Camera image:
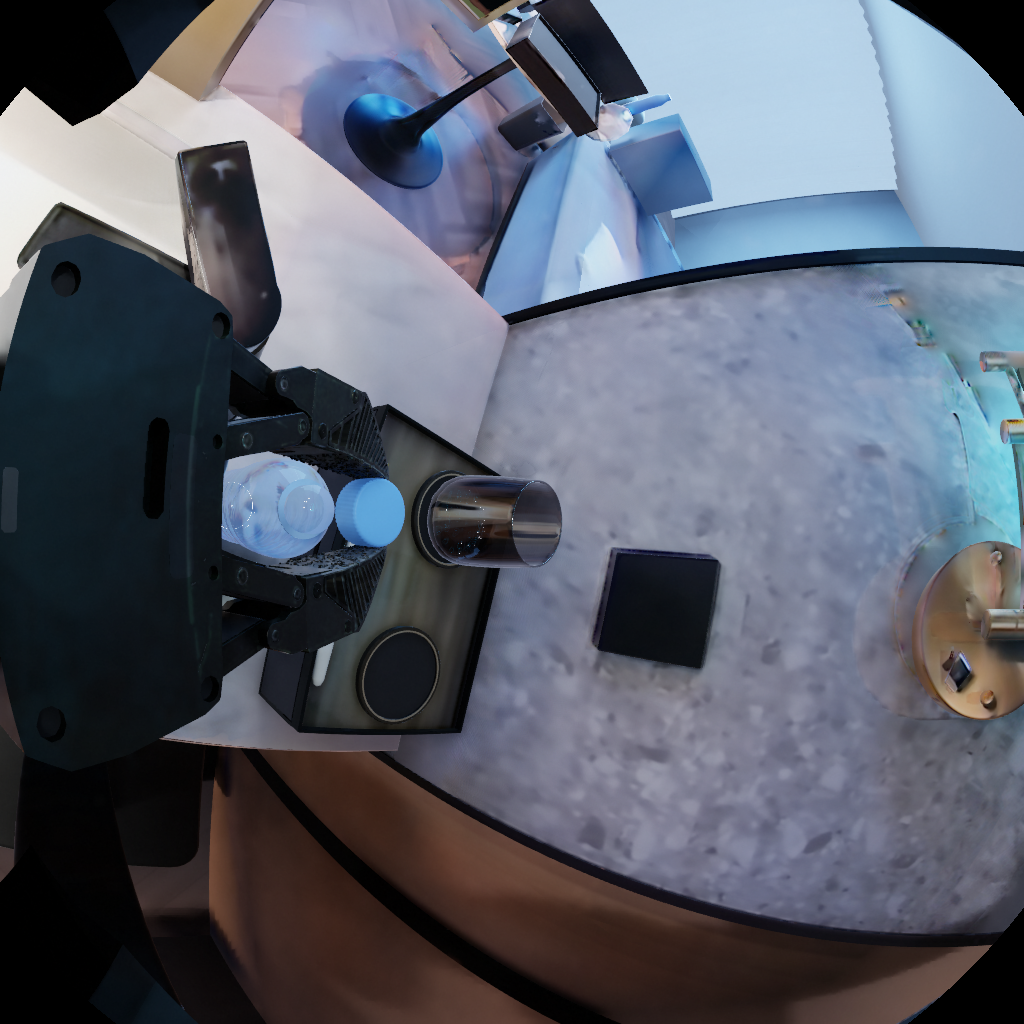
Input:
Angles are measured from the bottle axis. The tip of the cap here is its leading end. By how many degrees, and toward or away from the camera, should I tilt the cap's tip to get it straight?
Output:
6 degrees, away from the camera.

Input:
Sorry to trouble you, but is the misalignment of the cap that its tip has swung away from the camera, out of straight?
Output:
No

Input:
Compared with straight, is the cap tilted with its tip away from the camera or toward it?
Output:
It's tilted with its tip toward the camera.

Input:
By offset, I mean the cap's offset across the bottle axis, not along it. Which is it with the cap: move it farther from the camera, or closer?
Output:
Move it closer to the camera, 6.9 mm.

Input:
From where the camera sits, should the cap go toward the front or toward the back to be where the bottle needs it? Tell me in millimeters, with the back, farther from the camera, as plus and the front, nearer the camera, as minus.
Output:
-6.9 mm

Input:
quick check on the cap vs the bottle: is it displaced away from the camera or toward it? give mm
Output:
away from the camera, 6.9 mm
